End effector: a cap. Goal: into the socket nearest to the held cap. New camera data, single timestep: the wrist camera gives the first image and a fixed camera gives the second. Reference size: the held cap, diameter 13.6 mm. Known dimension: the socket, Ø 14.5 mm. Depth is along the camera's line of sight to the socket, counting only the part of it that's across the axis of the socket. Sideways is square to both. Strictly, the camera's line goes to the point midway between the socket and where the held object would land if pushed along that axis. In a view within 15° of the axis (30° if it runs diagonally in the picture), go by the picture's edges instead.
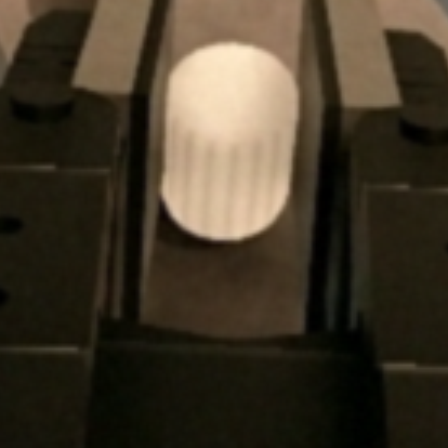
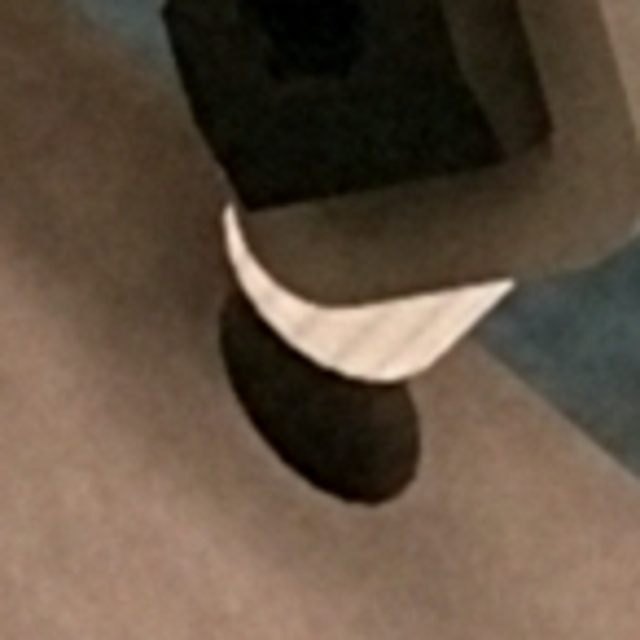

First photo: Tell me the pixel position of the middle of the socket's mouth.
(193, 199)
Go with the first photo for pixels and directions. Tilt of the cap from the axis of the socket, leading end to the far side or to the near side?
far side
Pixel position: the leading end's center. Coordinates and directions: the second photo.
(319, 286)
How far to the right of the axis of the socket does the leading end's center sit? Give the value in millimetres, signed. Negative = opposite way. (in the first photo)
3.2
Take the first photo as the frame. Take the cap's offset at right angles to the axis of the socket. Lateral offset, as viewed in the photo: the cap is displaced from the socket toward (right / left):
Right
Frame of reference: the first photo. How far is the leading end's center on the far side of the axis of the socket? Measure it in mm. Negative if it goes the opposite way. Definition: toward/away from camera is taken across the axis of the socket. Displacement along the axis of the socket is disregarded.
-4.2
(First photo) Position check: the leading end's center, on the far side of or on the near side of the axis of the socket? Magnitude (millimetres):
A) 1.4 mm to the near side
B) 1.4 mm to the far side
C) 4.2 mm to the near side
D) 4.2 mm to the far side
C
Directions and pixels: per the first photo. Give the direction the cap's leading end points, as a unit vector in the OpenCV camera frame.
[-0.10, 0.67, 0.73]
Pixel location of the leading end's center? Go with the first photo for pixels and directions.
(223, 194)
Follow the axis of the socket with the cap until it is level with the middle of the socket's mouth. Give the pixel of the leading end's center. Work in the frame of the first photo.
(220, 229)
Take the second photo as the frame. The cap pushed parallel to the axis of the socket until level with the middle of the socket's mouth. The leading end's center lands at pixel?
(247, 340)
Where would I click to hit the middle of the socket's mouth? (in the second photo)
(322, 385)
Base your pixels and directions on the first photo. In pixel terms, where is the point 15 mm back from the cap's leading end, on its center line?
(231, 108)
